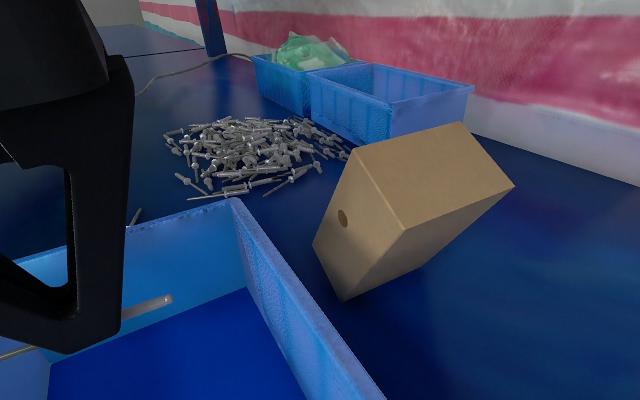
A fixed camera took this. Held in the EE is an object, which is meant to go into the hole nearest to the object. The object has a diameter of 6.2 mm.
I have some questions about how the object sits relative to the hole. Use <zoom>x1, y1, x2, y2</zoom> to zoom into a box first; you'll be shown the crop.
<zoom>90, 70, 420, 400</zoom>
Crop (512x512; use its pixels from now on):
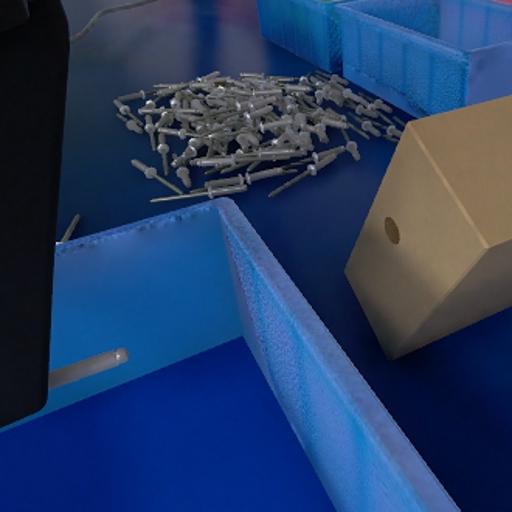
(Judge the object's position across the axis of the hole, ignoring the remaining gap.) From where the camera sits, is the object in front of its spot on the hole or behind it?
in front
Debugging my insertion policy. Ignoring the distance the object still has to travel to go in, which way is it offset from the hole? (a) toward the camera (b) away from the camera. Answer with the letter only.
a
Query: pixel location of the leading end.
(129, 352)
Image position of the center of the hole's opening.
(391, 230)
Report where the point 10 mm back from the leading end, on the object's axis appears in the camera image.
(76, 371)
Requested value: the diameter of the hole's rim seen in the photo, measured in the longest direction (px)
29
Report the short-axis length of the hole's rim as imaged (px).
13
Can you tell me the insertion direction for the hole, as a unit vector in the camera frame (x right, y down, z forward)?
[0.88, -0.28, 0.39]
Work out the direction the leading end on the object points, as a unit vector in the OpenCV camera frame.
[0.88, -0.26, 0.40]
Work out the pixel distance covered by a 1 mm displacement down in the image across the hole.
3.9
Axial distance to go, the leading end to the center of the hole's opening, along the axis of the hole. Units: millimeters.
67.1 mm
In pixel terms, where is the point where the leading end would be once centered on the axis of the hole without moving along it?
(121, 324)
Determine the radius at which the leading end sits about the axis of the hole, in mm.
6.7
